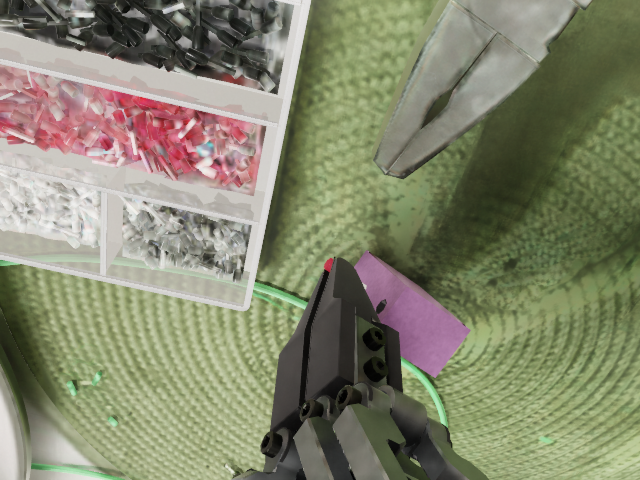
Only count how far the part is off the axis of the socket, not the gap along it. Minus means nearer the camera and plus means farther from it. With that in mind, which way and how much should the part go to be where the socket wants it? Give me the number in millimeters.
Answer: -4.2 mm
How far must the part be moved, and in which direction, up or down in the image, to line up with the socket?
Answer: 1.8 mm down
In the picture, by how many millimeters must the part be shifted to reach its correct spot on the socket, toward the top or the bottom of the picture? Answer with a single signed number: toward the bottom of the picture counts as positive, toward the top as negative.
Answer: +1.8 mm
